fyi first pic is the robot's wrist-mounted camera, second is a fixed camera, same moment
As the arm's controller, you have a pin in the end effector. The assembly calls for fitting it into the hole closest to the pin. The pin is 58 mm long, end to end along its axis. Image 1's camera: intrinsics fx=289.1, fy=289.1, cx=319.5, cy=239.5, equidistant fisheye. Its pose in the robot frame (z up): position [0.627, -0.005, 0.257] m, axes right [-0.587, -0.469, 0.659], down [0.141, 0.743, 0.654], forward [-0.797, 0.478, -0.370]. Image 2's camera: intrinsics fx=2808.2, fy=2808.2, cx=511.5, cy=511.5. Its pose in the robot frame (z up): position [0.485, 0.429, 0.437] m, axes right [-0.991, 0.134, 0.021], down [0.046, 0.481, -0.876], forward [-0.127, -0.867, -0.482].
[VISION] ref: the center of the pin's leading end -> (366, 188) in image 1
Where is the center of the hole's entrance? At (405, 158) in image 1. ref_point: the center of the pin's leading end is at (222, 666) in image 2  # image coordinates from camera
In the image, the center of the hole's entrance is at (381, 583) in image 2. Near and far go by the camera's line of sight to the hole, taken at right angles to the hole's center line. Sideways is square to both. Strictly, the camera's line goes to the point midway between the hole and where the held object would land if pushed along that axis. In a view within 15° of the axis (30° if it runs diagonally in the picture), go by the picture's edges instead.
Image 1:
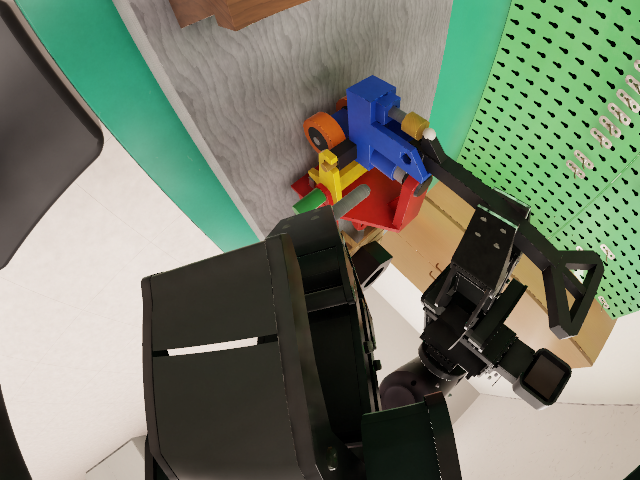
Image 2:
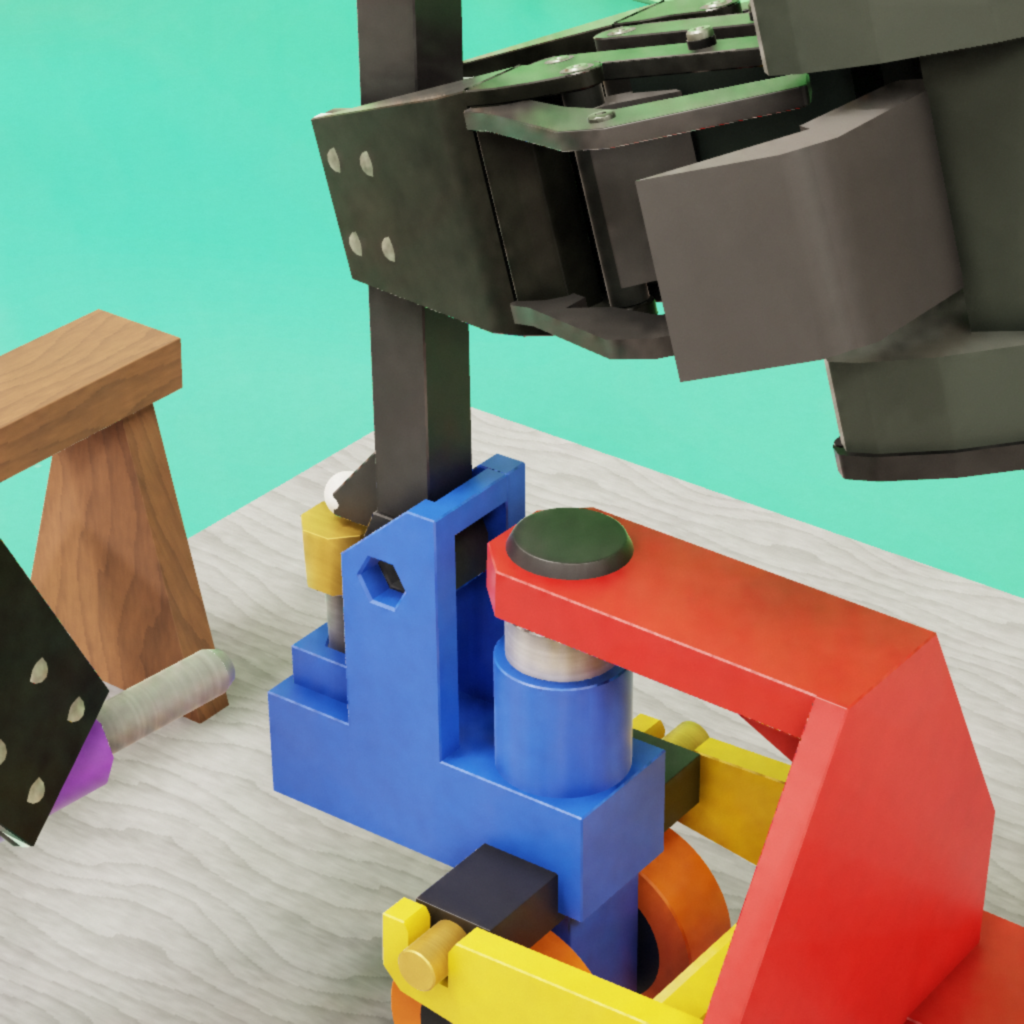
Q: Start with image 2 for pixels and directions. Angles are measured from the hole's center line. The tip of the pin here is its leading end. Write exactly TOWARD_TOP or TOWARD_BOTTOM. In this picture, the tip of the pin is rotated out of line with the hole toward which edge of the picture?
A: TOWARD_BOTTOM
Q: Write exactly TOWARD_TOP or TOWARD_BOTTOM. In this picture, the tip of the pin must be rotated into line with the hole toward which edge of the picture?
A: TOWARD_TOP
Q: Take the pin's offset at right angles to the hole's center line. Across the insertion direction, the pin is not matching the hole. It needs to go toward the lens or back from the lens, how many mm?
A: Toward the lens, 2 mm.
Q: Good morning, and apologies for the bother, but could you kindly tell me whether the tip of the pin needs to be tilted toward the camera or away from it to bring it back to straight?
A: Away
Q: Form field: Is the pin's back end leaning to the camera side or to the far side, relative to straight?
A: The back end leans 2° to the far side.
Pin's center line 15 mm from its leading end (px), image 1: (348, 202)
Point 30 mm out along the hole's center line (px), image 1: (373, 183)
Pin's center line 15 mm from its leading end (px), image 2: (154, 702)
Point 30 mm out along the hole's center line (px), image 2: (267, 660)
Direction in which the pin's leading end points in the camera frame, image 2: [0.65, -0.35, 0.67]
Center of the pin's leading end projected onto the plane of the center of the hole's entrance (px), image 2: (366, 571)
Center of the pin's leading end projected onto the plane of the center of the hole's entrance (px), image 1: (407, 156)
